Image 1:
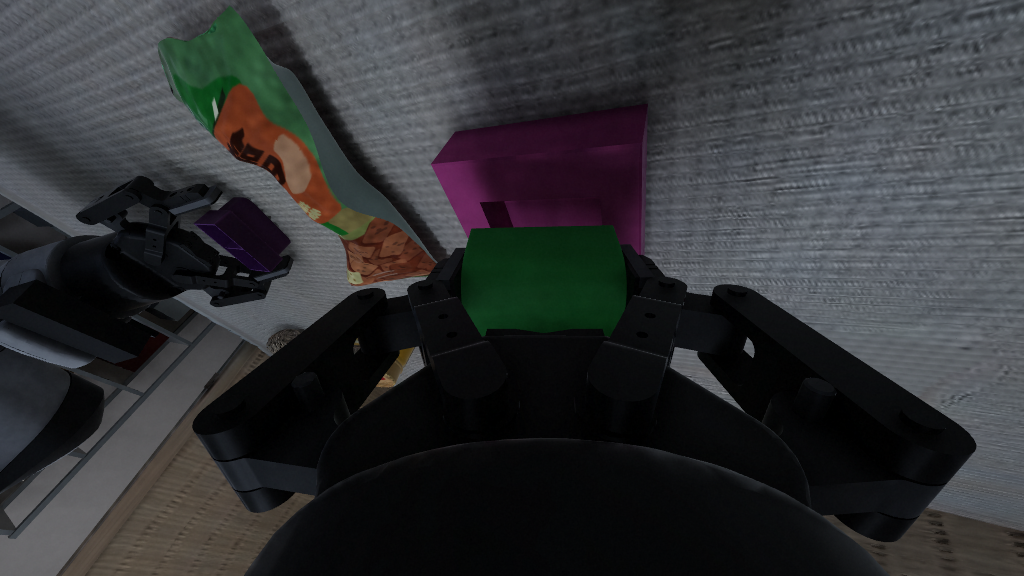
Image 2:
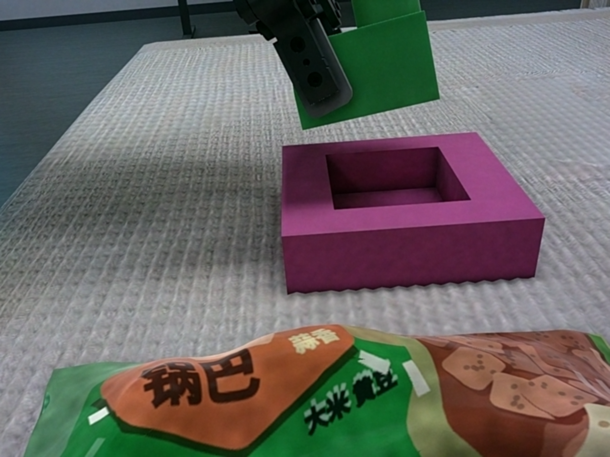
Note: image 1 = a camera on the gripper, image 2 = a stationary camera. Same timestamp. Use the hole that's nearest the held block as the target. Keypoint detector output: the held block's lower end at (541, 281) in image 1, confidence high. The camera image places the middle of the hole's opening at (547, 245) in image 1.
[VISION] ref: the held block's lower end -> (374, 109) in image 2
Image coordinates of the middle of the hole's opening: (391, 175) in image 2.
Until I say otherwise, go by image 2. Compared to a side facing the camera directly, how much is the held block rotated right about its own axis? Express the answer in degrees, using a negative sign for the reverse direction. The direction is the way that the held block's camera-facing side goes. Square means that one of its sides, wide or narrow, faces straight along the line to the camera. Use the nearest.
-5

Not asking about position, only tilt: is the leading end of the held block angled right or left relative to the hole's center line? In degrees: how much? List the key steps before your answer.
Leading end at (374, 109)
50 mm back along its center line: (353, 5)
If it were straight, that would be at (374, 3)
The difference has a component of 22.4 px left
At about 2.16 px/mm, that's 22.4 / 2.16 = 10.4 mm
Its tail end leans asin(10.4 / 50) = 12° that way, so its leading end points right
=> 12° right

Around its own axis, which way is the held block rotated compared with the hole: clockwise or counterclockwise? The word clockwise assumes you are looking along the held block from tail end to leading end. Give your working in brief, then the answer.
Across its leading end, its midline runs from (314, 123) to (438, 95)
Matched to the hole, that would run from (313, 124) to (436, 94)
So it's rolled about 11° clockwise
=> clockwise

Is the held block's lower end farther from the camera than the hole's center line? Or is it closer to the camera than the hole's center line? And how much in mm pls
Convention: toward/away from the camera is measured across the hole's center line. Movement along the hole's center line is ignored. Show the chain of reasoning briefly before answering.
Image 2: leading end at (374, 109), hole at (391, 175)
Image 1: leading end at (541, 281), hole at (547, 245)
Let g be the gap along the axis, d the offset away from image 2's camera, and s the offset to the right in image 2
s ≈ -8.8 mm
In image 2 it looks 32.7 mm out along the axis: 0.9 g + 0.44 d + 0.01 s = 32.7
In image 1 it looks 2.8 mm across the axis (right is positive): 0.96 d + 0.27 s = 2.8
Solving: g = 33.8 mm, d = 5.4 mm
=> 5.4 mm farther

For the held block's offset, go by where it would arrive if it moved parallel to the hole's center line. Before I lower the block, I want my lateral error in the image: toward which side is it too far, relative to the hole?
The left.

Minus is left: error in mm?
-8.8 mm

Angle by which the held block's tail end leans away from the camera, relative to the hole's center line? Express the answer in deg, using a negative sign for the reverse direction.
+16

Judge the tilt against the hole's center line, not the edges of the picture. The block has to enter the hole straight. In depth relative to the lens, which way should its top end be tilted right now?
Toward the lens
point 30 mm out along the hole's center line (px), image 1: (534, 284)
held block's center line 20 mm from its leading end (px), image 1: (541, 309)
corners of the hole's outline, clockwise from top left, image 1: (479, 202), (599, 196), (608, 283), (511, 278)
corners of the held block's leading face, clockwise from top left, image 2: (302, 130), (324, 117), (436, 91), (440, 99)
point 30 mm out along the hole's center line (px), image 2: (392, 120)
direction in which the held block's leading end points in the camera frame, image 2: [0.23, 0.94, 0.24]
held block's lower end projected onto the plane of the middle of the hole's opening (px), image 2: (374, 170)
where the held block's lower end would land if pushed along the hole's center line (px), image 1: (555, 235)
